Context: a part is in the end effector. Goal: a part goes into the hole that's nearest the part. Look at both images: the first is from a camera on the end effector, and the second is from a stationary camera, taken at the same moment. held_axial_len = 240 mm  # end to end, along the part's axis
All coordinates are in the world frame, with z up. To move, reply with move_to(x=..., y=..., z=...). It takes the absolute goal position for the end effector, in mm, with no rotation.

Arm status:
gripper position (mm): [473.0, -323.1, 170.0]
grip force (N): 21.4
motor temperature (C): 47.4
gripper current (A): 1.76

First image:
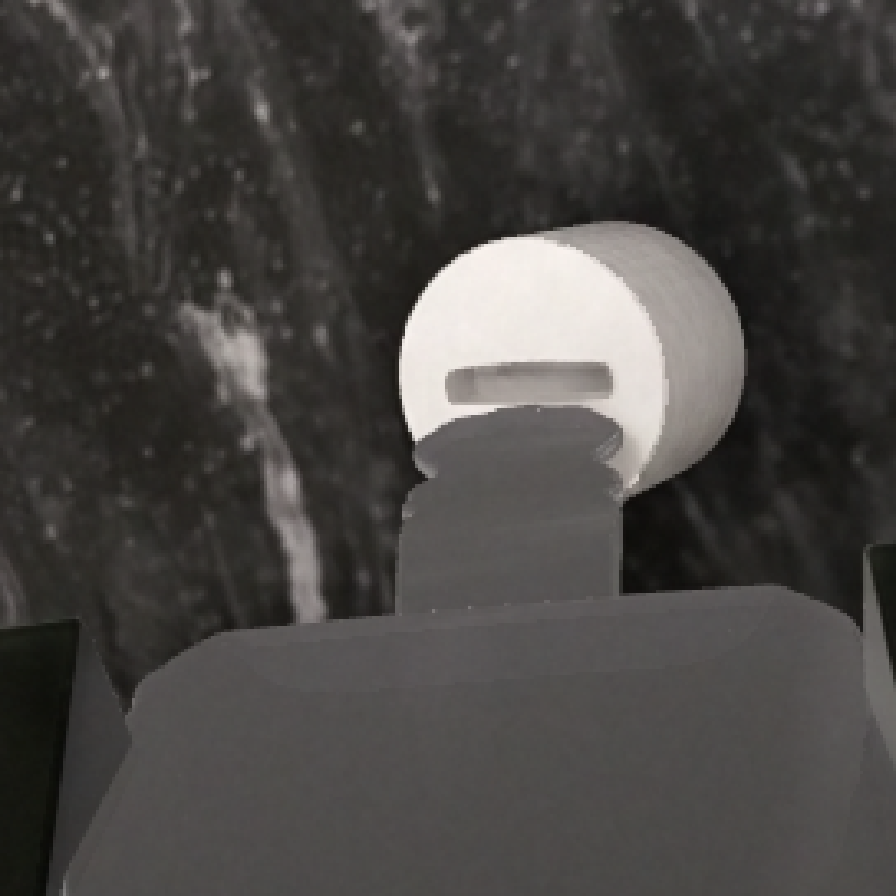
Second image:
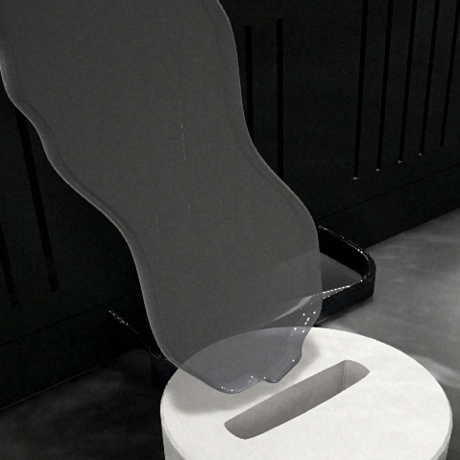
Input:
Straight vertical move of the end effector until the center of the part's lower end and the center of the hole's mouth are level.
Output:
move_to(x=473.0, y=-323.1, z=167.9)
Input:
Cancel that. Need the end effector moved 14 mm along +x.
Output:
move_to(x=487.0, y=-323.1, z=170.0)
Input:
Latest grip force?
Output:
21.4 N
